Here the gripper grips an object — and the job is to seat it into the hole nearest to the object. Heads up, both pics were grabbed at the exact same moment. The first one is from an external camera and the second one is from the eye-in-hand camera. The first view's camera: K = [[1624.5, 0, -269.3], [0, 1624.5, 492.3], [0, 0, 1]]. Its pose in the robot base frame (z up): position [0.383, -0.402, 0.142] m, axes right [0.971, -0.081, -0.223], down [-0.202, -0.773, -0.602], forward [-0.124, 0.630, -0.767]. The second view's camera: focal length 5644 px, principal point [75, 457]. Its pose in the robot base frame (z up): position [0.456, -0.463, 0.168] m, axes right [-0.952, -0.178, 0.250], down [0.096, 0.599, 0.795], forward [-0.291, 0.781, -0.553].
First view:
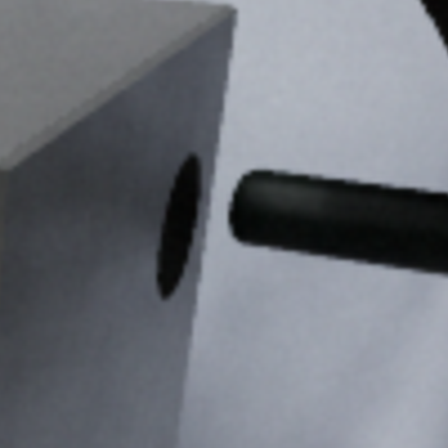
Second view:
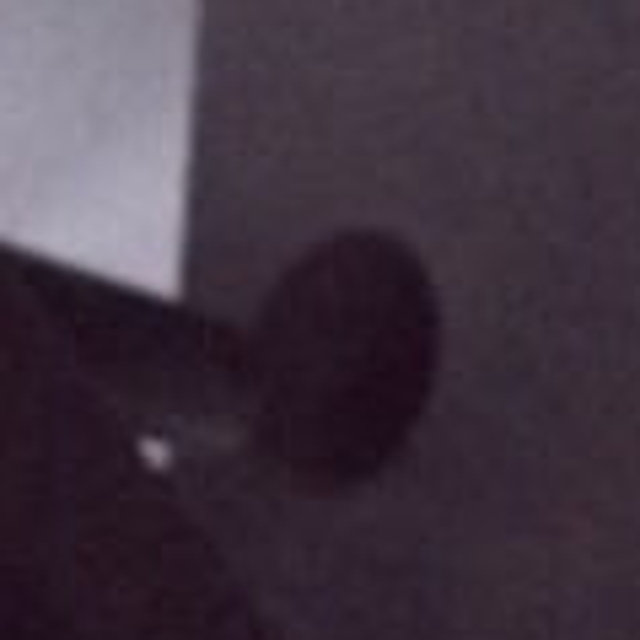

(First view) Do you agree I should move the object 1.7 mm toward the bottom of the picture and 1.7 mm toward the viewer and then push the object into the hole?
Yes. It's already straight, so go ahead.
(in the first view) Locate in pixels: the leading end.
[234, 204]
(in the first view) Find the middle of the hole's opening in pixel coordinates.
[179, 227]
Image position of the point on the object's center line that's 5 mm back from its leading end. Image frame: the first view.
[323, 217]
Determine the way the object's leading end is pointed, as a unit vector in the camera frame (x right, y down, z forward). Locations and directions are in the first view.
[-0.87, -0.22, 0.44]
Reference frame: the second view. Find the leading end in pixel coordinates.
[228, 392]
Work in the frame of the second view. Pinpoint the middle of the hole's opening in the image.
[338, 364]
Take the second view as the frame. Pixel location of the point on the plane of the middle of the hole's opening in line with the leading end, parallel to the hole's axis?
[286, 411]
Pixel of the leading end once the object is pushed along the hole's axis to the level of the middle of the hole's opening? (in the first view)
[191, 198]
